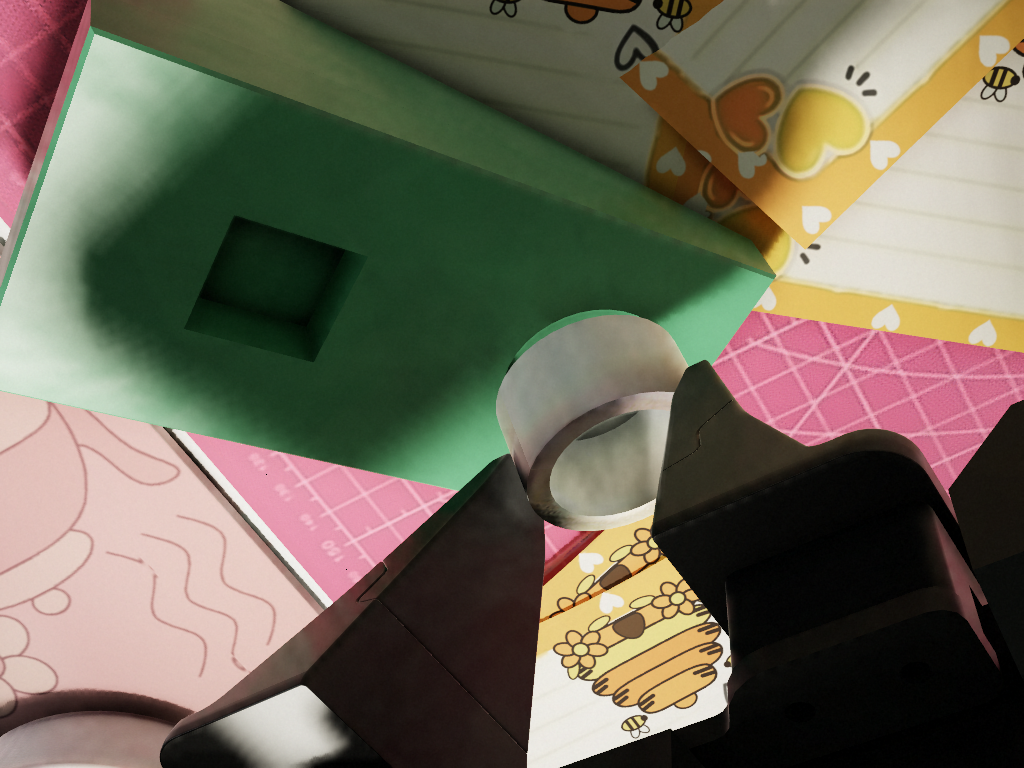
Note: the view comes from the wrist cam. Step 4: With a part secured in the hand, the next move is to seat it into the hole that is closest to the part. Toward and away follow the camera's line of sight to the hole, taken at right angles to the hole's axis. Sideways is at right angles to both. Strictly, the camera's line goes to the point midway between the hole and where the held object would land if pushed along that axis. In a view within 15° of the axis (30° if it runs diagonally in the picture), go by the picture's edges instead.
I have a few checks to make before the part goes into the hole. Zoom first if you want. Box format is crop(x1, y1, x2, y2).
crop(200, 60, 750, 610)
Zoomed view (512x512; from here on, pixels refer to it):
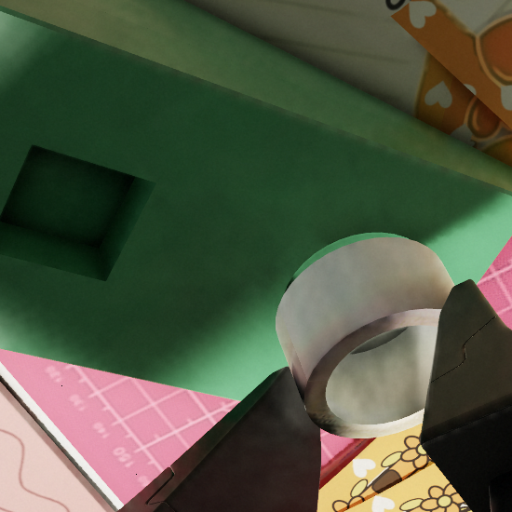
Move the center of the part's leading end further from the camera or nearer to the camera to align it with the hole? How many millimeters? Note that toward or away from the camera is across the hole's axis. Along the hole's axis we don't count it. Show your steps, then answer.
Leading end at [361, 305], hole at [359, 298]
Gap along the axis ≈ 22.6 mm
Pushed straight in, it lands at [330, 236]
Its miss has a component of 68.1 px nearer to the camera
Scale that way ≈ 3.53 px/mm
Offset = 68.1 / 3.53 = 19.3 mm
Final answer: further, 19.3 mm
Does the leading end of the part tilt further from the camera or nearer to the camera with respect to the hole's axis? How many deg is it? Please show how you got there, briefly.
Leading end at [361, 305]
10 mm back along its center line: [379, 342]
If it were straight, that would be at [377, 338]
The difference has a component of 4.4 px further from the camera
At about 3.78 px/mm, that's 4.4 / 3.78 = 1.2 mm
Its tail end leans asin(1.2 / 10) = 7° that way, so its leading end points nearer to the camera
Final answer: nearer, 7°
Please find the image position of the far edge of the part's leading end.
[384, 354]
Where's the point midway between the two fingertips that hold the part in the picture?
[389, 335]
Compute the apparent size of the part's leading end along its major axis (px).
180 px
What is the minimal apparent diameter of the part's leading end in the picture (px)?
115 px
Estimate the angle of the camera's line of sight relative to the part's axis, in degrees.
50°
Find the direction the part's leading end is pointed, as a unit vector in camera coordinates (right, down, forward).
[-0.28, -0.69, 0.66]
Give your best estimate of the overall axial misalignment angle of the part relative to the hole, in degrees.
7°
